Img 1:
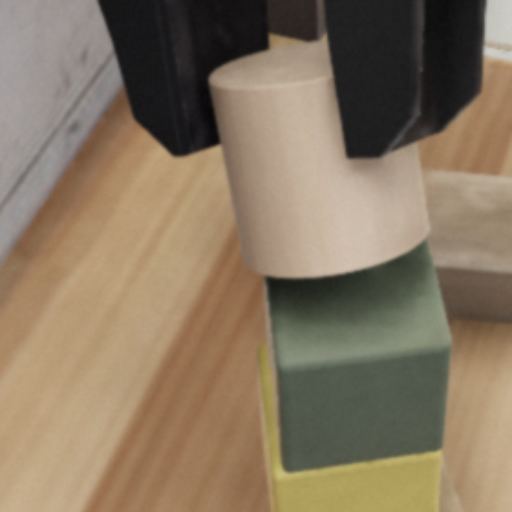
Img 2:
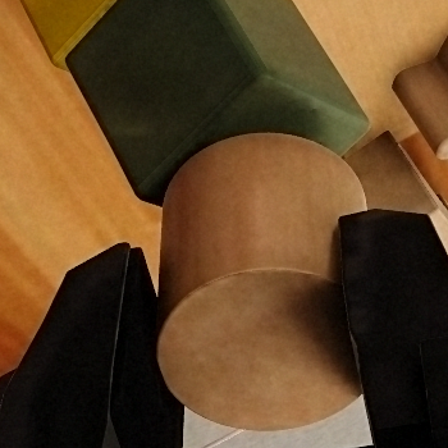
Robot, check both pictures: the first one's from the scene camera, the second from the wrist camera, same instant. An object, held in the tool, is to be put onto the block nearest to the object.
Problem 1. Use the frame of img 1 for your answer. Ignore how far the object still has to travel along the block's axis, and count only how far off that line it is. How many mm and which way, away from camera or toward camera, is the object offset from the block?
1 mm away from the camera.
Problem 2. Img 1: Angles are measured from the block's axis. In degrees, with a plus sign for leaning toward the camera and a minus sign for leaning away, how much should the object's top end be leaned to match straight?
+27°
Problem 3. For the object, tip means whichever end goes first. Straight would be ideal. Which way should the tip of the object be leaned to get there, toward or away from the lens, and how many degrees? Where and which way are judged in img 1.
Away from the lens, 27°
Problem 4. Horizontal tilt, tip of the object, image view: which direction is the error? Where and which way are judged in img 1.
Right
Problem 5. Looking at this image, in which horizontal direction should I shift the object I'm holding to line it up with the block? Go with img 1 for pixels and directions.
To the right.
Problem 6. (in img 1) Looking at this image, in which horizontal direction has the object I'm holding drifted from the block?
To the left.
